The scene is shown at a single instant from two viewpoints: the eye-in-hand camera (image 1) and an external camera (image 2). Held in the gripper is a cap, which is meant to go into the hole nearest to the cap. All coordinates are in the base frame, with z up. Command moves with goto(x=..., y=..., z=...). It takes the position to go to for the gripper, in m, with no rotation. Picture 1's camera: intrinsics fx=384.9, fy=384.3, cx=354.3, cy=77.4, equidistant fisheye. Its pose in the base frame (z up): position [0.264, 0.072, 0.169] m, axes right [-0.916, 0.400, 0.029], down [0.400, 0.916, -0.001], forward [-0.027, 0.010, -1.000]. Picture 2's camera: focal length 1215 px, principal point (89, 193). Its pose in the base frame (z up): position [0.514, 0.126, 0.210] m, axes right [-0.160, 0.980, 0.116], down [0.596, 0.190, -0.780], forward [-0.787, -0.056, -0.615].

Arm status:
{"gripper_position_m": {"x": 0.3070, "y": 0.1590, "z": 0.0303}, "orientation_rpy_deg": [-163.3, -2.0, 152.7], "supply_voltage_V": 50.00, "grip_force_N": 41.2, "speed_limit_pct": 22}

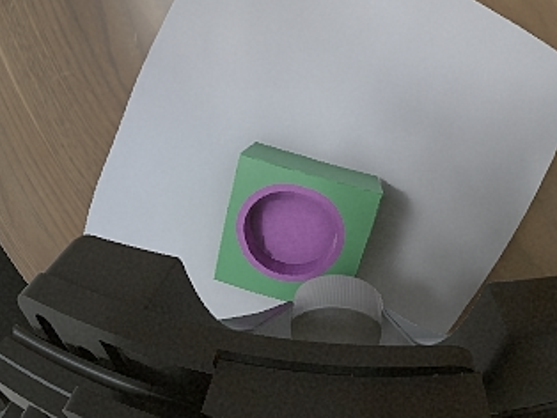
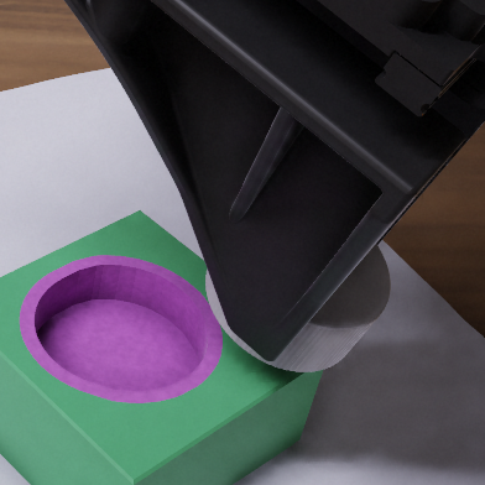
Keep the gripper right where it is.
goto(x=0.3070, y=0.1590, z=0.0303)
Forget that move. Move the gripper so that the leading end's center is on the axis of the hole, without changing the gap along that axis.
goto(x=0.3145, y=0.1239, z=0.0303)
